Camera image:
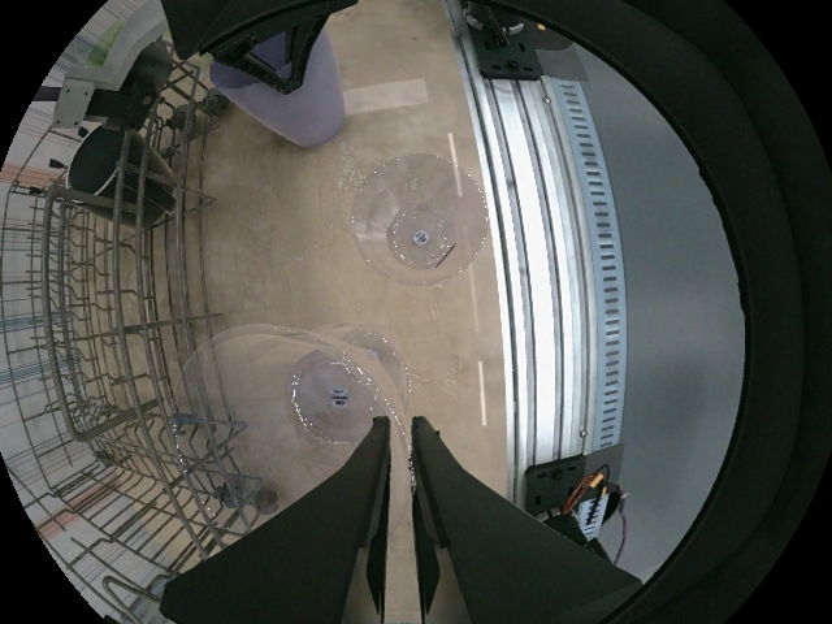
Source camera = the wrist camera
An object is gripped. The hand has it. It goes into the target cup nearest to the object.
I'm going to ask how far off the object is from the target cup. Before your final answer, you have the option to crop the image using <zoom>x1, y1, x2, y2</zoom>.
<zoom>210, 290, 500, 580</zoom>
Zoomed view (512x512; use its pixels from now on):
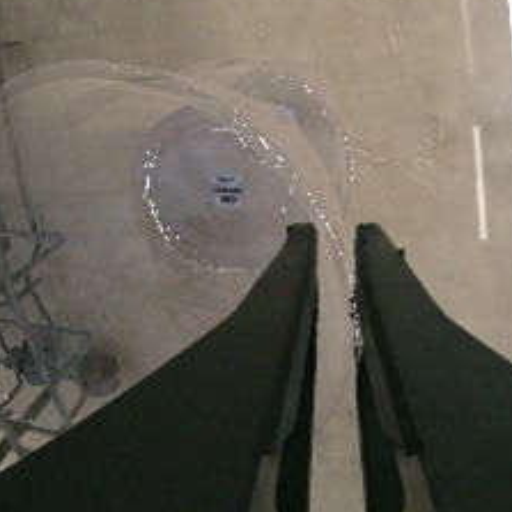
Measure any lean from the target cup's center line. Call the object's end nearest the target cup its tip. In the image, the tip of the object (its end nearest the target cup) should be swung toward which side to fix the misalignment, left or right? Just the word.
right
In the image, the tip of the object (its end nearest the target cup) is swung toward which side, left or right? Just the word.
left
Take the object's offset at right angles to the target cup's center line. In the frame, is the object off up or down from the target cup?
up
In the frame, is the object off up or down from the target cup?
up
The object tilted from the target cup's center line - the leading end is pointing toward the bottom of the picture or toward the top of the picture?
Down
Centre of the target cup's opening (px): x=238, y=172
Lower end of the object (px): x=229, y=187
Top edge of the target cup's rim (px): x=234, y=64
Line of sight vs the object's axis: 20 deg
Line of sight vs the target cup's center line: 25 deg
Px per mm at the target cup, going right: 2.7
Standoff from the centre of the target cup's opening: 20.6 mm
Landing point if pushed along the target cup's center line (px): x=245, y=167
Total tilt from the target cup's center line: 7 deg
